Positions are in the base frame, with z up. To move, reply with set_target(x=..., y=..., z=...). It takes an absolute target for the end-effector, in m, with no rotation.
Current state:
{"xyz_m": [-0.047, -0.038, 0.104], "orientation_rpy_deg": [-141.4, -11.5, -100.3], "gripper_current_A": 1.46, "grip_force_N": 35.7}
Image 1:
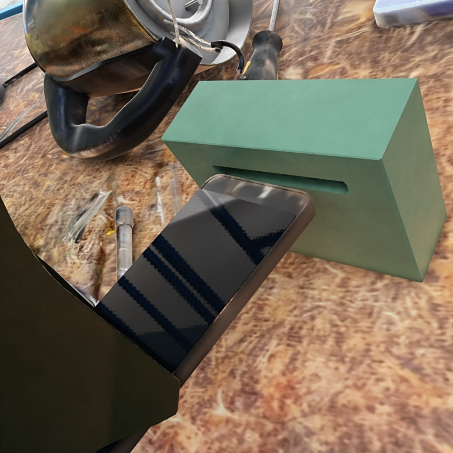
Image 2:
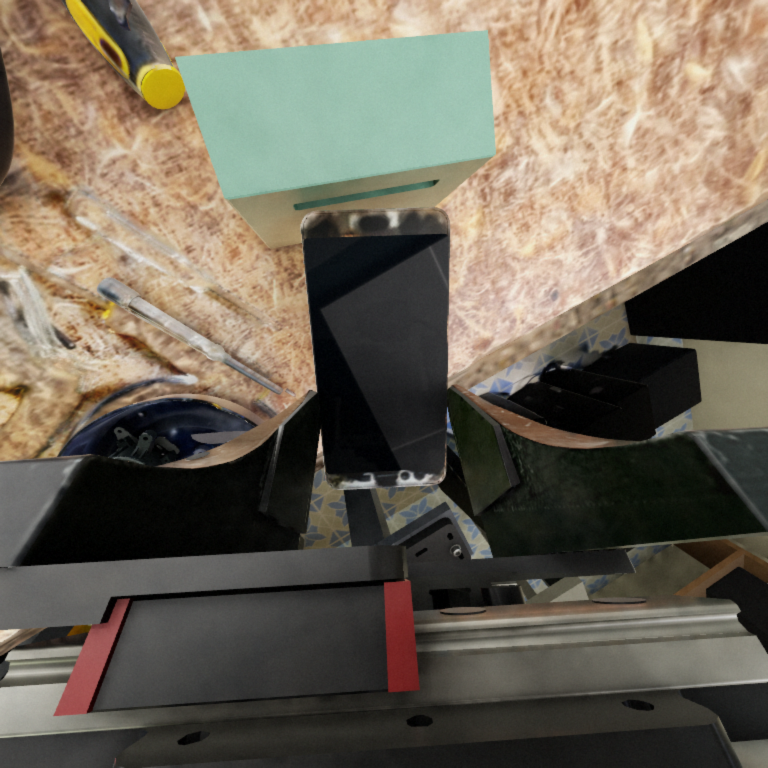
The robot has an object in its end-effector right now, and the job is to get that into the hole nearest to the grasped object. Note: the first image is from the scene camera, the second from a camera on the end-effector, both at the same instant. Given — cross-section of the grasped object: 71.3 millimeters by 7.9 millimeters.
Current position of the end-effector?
[-0.047, -0.038, 0.104]
